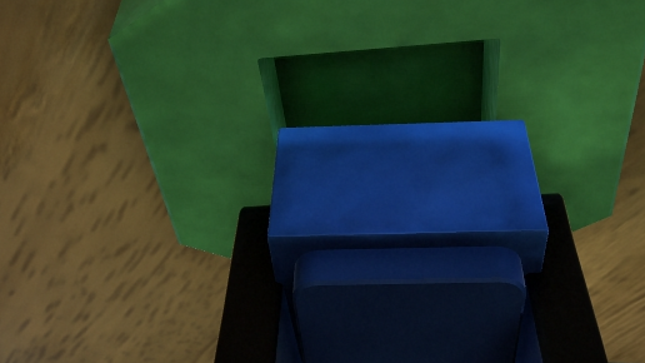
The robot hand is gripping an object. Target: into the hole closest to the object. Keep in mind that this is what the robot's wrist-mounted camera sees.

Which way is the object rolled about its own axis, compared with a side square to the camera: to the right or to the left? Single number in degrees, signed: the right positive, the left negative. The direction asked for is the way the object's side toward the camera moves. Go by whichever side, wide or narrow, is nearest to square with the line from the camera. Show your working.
Across its leading end, its midline runs from [290, 209] to [513, 203]
Square to the camera, that would run from [290, 210] to [514, 201]
So it's rolled about 1° to the right
Answer: +1
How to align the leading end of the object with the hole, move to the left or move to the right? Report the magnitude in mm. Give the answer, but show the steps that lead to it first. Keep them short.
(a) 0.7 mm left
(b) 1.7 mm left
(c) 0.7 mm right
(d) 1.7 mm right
Leading end at [400, 206], hole at [384, 138]
Gap along the axis ≈ 10.7 mm
Pushed straight in, it lands at [396, 156]
Its miss has a component of 11.3 px to the right
Scale that way ≈ 6.59 px/mm
Offset = 11.3 / 6.59 = 1.7 mm
Answer: b
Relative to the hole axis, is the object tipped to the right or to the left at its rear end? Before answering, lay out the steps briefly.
Leading end at [400, 206]
20 mm back along its center line: [406, 321]
If it were straight, that would be at [410, 319]
The difference has a component of 4.4 px to the left
At about 7.91 px/mm, that's 4.4 / 7.91 = 0.6 mm
Its rear end leans asin(0.6 / 20) = 2° that way, so its leading end points to the right
Answer: Left
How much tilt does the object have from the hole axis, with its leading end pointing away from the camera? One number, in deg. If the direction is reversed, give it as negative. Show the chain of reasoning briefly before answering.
If it were straight, the object would be seen about 46° from end-on
It's seen about 47° from end-on
Its rear end leans 47 - 46 = 1° further from the camera, so its leading end points nearer to the camera
Answer: -1
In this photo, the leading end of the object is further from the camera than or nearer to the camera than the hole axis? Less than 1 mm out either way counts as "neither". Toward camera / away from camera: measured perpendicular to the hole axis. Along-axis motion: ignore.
Further
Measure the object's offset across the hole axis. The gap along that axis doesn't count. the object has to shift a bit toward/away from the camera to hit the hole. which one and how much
toward, 3.8 mm
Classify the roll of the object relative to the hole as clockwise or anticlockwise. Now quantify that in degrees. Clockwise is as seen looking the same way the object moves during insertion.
Clockwise, 2 deg
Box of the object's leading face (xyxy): [278, 118, 525, 276]
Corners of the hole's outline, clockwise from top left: [257, 58], [501, 38], [491, 206], [289, 220]
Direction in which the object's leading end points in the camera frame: [0.04, -0.71, 0.70]
